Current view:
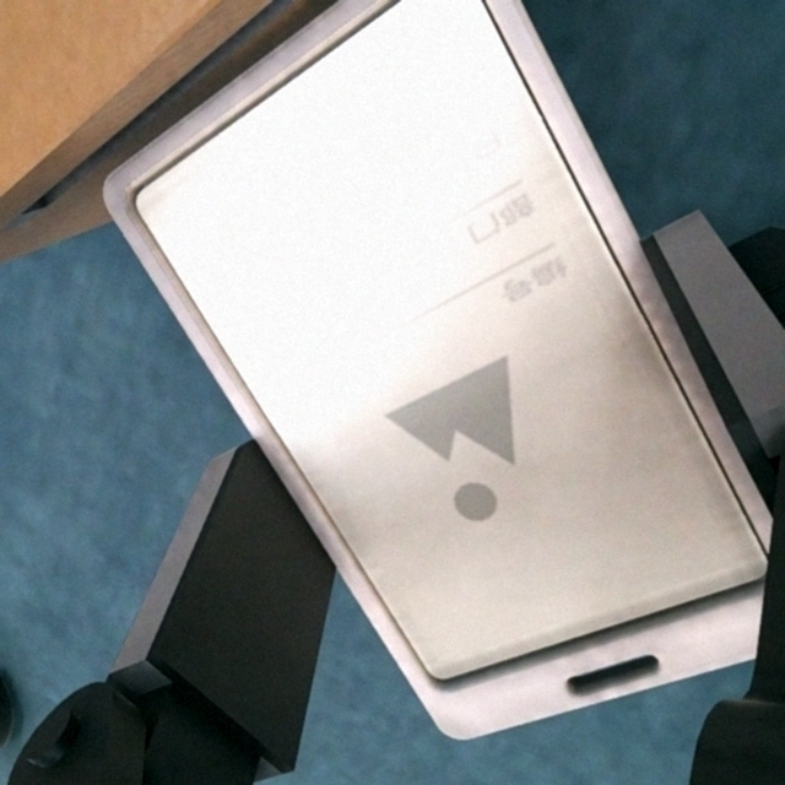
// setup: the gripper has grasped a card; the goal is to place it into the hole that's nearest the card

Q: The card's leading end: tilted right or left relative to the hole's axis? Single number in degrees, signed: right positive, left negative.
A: 1
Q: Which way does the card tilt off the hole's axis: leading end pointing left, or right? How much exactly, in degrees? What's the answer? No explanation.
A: Right, 1°
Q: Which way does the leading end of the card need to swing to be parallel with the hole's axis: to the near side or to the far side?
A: Near side
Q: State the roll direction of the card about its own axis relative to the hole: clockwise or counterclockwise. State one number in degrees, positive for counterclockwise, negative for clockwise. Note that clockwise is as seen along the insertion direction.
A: -8
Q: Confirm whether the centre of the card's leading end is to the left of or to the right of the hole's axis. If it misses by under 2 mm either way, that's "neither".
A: Right
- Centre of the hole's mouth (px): (169, 96)
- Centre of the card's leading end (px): (264, 61)
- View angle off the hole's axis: 77°
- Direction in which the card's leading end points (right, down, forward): [-0.50, -0.85, -0.18]
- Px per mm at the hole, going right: 8.6
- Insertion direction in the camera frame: [-0.51, -0.83, -0.23]
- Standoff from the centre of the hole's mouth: 2.3 mm
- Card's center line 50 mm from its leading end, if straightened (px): (473, 413)
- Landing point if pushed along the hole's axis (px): (253, 43)
